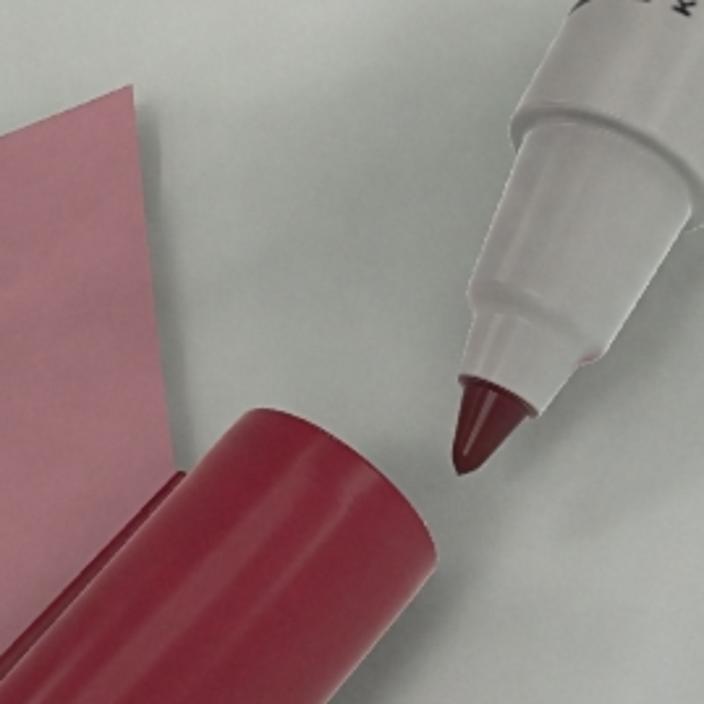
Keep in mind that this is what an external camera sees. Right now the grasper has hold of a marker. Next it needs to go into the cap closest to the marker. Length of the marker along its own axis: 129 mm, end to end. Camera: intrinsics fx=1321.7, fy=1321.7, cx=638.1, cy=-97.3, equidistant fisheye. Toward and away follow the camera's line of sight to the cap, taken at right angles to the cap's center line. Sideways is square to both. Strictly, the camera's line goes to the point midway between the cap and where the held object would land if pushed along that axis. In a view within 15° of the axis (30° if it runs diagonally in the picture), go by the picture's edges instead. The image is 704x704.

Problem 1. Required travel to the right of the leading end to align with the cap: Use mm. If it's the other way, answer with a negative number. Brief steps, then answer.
Leading end at [457, 476], cap at [336, 493]
Gap along the axis ≈ 6.1 mm
Pushed straight in, it lands at [405, 543]
Its miss has a component of 84.3 px to the right
Scale that way ≈ 15.9 px/mm
Offset = 84.3 / 15.9 = 5.3 mm
Answer: -5.3
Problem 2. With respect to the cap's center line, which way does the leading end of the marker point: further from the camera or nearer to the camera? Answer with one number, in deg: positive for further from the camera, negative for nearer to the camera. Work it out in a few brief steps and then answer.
Leading end at [457, 476]
30 mm back along its center line: [634, 120]
If it were straight, that would be at [667, 199]
The difference has a component of 56.3 px nearer to the camera
At about 8.52 px/mm, that's 56.3 / 8.52 = 6.6 mm
Its tail end leans asin(6.6 / 30) = 13° that way, so its leading end points further from the camera
Answer: 13
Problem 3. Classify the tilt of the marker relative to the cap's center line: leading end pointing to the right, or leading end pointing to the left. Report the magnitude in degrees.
11 degrees right
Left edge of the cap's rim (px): [252, 424]
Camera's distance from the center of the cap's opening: 8.7 cm
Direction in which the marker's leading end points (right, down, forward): [-0.38, 0.70, -0.60]
